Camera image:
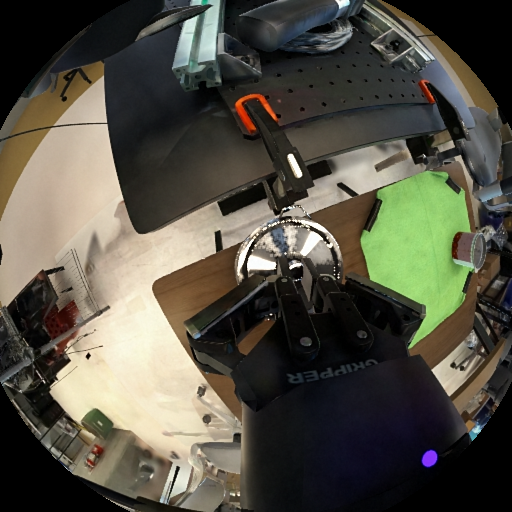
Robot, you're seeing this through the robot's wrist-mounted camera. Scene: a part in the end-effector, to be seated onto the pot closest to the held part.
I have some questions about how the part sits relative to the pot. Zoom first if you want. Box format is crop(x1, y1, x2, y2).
crop(210, 160, 380, 330)
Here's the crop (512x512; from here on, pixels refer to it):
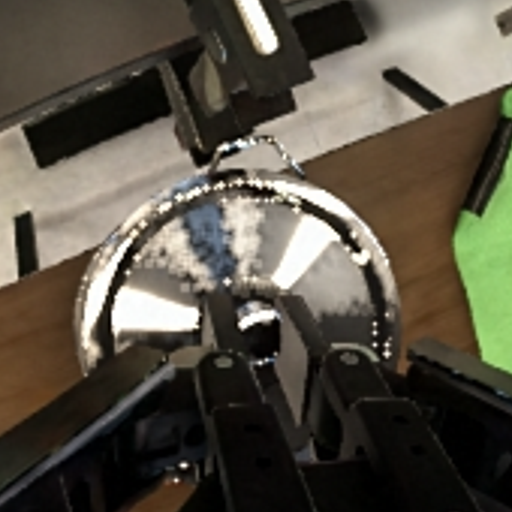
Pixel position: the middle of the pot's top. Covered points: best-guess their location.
(208, 327)
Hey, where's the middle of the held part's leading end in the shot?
(248, 332)
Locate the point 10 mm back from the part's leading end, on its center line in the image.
(255, 333)
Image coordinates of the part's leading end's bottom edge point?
(245, 491)
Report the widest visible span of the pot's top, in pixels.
265 px
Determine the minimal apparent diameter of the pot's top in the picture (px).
256 px
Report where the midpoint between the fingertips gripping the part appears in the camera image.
(251, 323)
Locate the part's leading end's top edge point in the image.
(246, 169)
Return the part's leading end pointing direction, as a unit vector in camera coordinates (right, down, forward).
[0.01, 0.03, 1.00]
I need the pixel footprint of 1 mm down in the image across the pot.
2.7
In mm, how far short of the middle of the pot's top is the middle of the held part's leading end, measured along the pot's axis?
Can't tell exactly when looking along the axis: roughly 31 to 53 mm. A look from the side would settle it.
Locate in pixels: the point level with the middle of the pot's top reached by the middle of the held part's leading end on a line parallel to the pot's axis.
(229, 307)
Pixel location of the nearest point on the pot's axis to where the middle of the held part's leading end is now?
(223, 356)
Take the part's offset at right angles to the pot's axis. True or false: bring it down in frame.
True
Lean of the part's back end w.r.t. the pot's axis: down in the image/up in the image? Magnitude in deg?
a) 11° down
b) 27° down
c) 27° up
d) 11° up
d
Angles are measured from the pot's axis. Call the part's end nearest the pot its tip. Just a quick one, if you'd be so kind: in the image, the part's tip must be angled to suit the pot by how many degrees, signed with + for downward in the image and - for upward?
-11°
